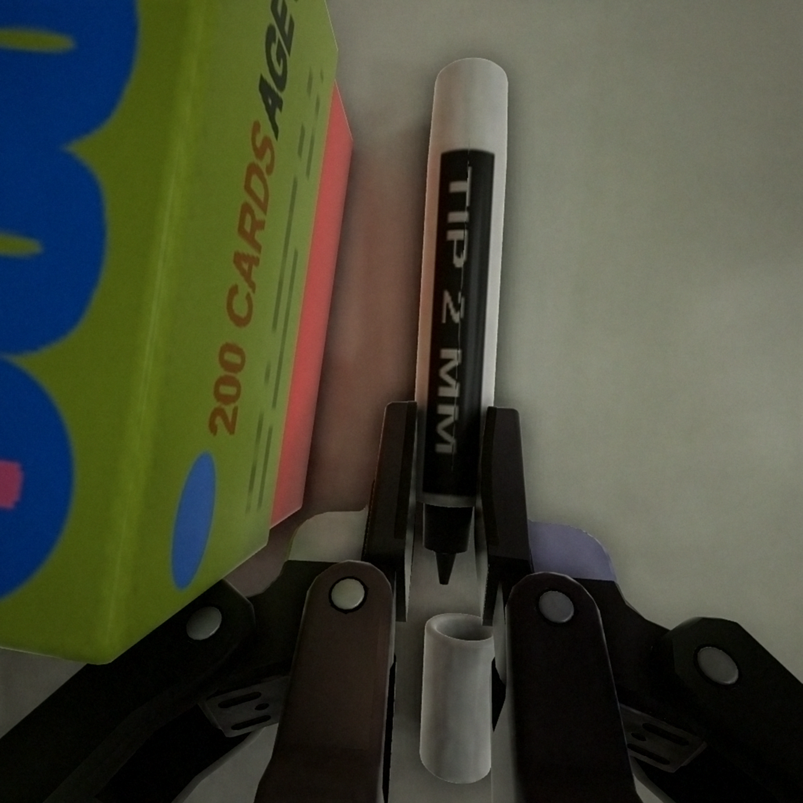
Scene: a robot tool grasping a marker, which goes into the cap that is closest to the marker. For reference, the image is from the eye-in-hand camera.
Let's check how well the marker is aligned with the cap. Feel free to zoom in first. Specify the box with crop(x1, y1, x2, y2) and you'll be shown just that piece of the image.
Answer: crop(260, 470, 540, 750)
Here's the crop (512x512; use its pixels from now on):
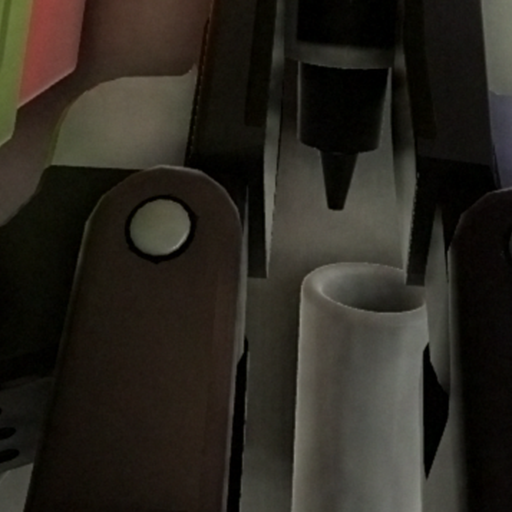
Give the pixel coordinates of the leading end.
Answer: (335, 207)
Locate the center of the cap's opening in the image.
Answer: (372, 287)
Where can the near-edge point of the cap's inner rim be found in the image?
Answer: (372, 309)
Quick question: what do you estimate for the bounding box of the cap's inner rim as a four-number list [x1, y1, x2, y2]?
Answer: [320, 266, 424, 310]
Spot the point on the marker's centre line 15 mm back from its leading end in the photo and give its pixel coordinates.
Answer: (342, 81)
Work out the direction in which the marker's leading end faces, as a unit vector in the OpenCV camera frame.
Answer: [-0.05, 1.00, 0.00]
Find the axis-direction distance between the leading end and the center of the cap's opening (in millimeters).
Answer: 8.2
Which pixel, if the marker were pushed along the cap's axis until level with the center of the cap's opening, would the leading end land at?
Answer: (330, 277)
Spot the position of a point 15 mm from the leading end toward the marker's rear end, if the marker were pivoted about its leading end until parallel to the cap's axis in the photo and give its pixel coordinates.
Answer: (344, 80)
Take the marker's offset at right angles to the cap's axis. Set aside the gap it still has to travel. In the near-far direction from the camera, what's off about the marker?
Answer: It's too far from the camera.
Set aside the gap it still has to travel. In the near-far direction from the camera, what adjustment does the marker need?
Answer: Move it nearer the camera.
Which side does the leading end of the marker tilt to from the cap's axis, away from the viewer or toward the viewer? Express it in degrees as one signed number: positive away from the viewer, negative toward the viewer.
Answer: 2.2
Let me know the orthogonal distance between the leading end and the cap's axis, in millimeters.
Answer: 5.1
